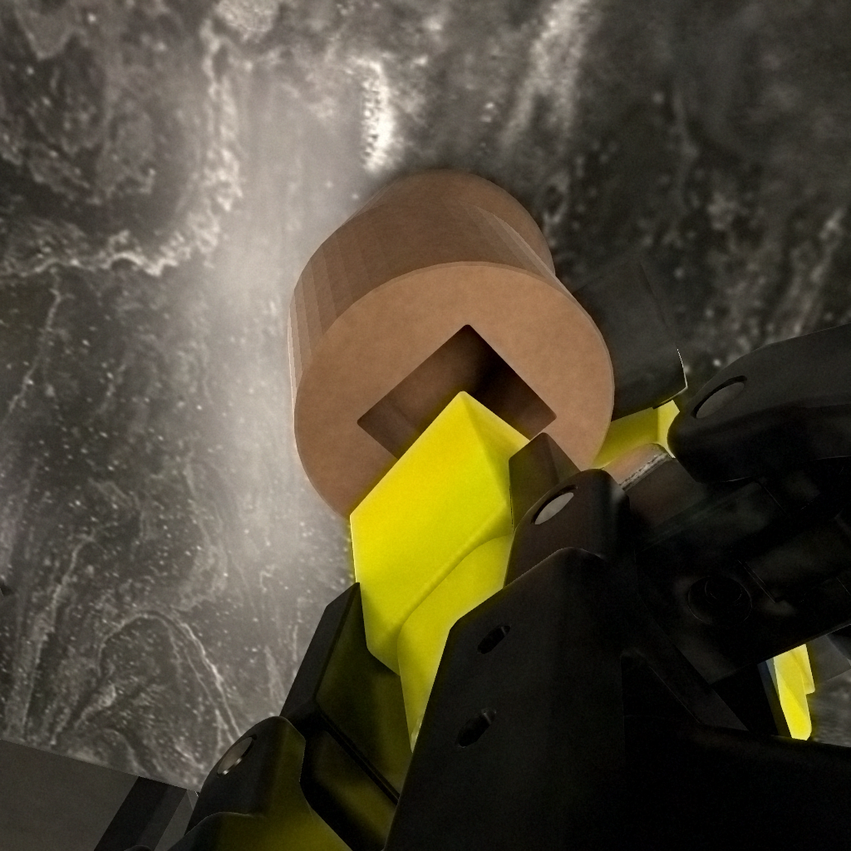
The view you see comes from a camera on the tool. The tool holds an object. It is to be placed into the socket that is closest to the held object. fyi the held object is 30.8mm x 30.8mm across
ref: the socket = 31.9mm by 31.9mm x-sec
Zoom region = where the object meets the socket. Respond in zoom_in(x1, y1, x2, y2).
zoom_in(180, 170, 690, 680)
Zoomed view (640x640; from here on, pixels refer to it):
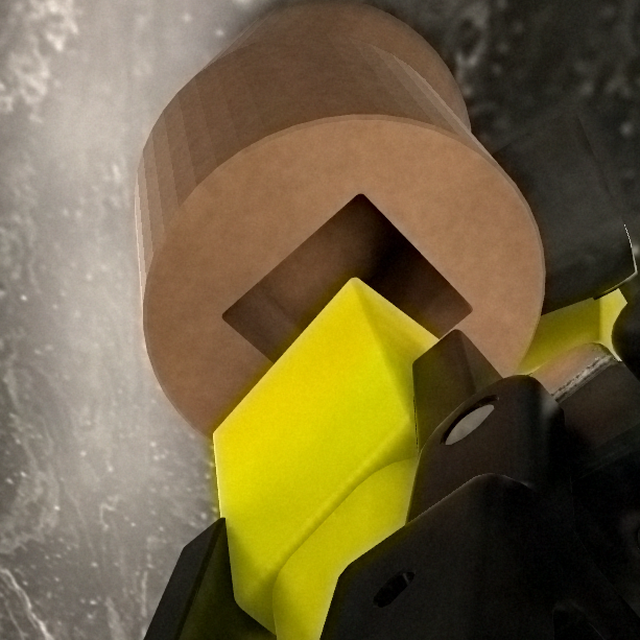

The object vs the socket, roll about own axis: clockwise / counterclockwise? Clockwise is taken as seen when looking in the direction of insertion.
counterclockwise

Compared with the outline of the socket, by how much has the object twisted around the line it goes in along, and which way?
Anticlockwise, 7.5°.

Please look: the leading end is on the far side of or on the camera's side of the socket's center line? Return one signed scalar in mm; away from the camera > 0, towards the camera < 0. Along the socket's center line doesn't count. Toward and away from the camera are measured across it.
-5.1

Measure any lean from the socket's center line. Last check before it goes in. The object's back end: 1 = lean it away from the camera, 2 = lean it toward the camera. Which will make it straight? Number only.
1

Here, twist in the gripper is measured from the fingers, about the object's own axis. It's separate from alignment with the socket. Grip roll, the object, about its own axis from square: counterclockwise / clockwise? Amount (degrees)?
counterclockwise, 9.2°

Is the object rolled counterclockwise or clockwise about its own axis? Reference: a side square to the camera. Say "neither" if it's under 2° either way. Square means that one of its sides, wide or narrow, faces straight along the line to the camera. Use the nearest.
counterclockwise
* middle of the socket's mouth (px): (349, 312)
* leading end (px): (362, 414)
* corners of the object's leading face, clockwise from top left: (353, 273), (512, 394), (371, 538), (210, 434)
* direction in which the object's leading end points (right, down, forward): [-0.13, -0.42, 0.90]
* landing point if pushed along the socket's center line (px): (319, 297)
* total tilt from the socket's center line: 5.0°
